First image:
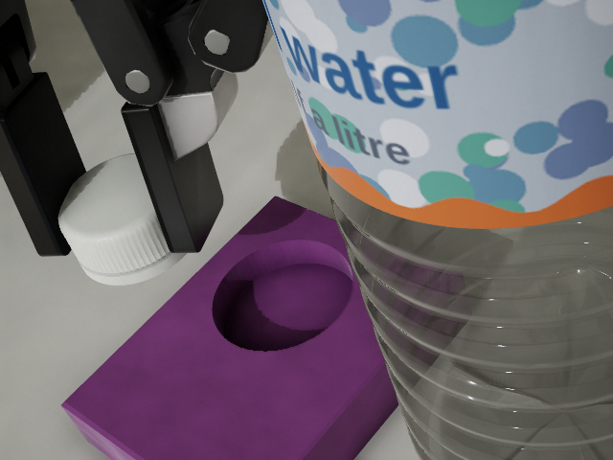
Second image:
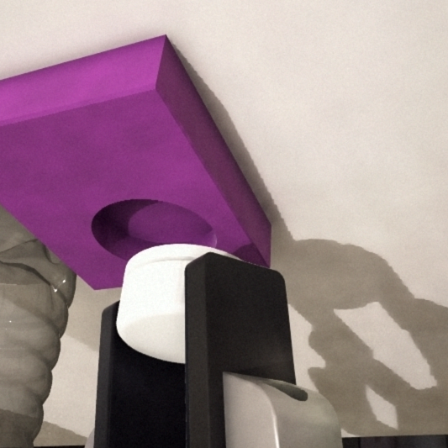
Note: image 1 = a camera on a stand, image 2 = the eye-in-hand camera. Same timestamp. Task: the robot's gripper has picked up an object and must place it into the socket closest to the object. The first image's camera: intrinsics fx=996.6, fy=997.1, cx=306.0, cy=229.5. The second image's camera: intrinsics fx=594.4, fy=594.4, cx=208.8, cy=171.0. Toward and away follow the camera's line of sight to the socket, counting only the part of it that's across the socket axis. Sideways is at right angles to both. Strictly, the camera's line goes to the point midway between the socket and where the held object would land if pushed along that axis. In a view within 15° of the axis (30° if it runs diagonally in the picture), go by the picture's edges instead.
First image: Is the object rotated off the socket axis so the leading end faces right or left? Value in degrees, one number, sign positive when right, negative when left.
0
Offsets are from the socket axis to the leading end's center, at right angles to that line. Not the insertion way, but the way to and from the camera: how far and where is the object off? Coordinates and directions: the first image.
12.0 mm too far from the camera
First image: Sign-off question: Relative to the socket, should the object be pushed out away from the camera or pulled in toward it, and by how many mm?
In toward the camera, 12.0 mm
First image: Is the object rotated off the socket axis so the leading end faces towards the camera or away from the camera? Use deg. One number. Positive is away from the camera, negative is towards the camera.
0
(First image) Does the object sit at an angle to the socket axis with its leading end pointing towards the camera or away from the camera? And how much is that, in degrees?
0°
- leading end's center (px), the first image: (140, 238)
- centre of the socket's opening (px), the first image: (281, 292)
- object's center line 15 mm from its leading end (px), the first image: (116, 192)
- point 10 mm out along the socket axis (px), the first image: (269, 265)
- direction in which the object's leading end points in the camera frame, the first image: [0.26, 0.70, 0.66]
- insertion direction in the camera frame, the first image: [0.26, 0.70, 0.67]
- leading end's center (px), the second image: (191, 278)
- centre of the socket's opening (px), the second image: (153, 236)
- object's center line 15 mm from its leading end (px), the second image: (184, 341)
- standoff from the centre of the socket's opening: 25.2 mm
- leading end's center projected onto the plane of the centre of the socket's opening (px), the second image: (201, 190)
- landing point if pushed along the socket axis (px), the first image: (178, 306)
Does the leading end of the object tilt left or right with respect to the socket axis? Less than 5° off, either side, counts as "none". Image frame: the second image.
none
